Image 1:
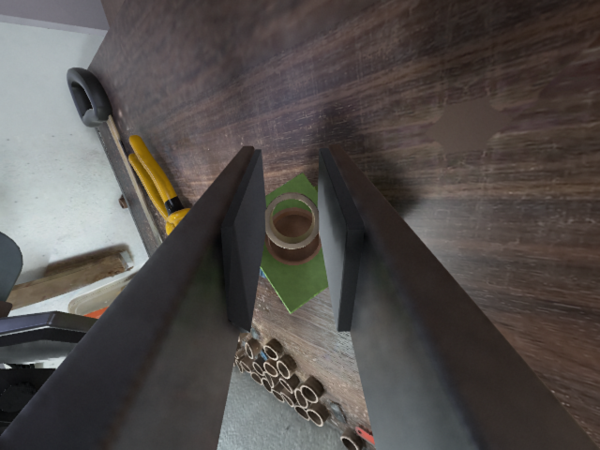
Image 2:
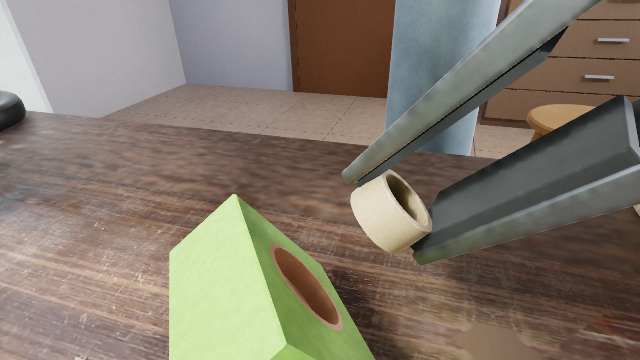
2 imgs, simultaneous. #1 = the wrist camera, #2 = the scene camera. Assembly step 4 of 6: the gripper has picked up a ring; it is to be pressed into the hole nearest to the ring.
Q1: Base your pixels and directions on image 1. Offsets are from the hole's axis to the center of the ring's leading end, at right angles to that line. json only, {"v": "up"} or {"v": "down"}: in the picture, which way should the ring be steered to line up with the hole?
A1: {"v": "down"}
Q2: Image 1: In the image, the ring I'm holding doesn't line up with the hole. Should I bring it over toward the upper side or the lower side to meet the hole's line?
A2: lower
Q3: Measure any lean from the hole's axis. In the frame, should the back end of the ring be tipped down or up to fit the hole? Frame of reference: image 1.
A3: up
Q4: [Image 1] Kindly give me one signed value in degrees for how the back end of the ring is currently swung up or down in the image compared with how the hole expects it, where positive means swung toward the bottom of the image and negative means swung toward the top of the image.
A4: +24°
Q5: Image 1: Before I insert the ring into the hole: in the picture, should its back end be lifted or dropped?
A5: Lifted
